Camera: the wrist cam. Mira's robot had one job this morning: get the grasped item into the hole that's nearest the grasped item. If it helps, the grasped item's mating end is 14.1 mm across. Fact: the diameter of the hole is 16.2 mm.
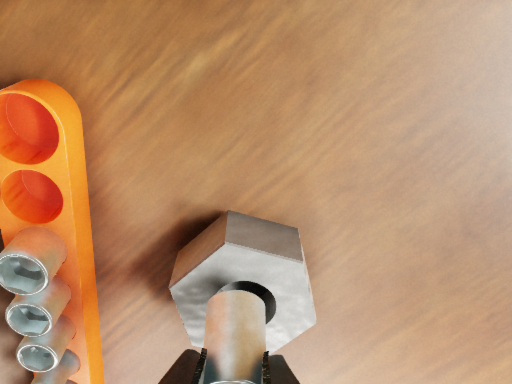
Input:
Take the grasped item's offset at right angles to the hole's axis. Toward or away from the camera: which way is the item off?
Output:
Toward the camera
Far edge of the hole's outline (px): (243, 331)
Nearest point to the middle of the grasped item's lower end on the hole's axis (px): (244, 320)
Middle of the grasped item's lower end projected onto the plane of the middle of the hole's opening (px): (236, 291)
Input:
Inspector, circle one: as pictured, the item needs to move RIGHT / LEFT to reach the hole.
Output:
Right
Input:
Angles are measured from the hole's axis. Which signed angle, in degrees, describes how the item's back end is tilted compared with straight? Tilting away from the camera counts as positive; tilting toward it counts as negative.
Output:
+18°
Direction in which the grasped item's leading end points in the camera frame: [0.01, -0.70, 0.71]
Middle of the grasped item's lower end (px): (236, 305)
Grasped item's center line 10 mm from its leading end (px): (234, 344)
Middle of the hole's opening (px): (244, 306)
